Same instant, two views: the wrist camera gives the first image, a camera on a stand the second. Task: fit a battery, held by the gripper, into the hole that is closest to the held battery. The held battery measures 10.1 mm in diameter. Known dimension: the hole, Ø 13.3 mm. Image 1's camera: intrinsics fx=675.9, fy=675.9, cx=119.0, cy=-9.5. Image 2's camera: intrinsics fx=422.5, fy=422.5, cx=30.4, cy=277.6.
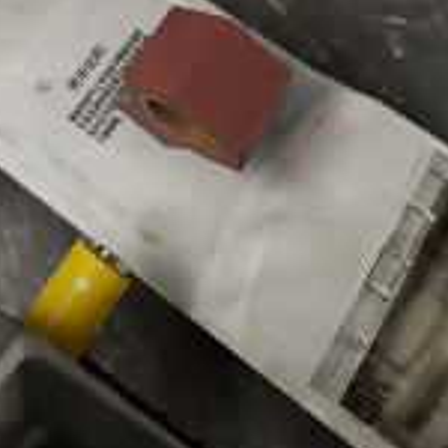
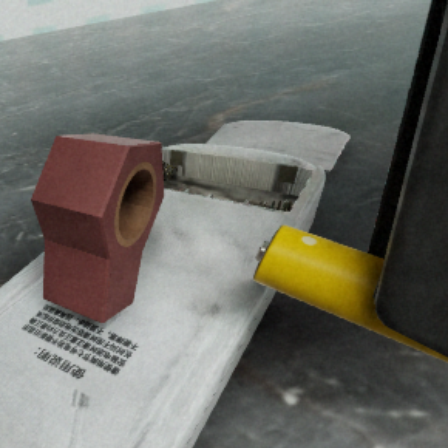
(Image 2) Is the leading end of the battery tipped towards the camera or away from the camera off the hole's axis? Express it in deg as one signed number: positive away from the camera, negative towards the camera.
-4
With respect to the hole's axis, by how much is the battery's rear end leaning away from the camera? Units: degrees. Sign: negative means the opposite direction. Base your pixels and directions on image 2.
+4
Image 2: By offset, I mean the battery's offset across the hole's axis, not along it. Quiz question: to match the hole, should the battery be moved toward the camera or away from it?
Toward it
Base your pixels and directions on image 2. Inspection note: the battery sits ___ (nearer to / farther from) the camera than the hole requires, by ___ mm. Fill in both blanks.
Farther from, 4 mm
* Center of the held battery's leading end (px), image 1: [111, 250]
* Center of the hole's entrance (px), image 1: [180, 125]
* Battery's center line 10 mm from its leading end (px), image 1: [71, 305]
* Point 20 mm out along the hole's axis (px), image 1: [106, 232]
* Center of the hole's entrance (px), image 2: [136, 205]
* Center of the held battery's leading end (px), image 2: [259, 249]
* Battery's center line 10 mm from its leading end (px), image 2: [326, 275]
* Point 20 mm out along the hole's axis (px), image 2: [251, 231]
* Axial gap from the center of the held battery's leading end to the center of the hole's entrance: 21 mm
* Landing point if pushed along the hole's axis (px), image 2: [141, 220]
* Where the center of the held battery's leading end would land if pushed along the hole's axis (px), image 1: [188, 138]
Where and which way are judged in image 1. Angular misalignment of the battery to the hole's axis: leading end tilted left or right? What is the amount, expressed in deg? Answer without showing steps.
1° right
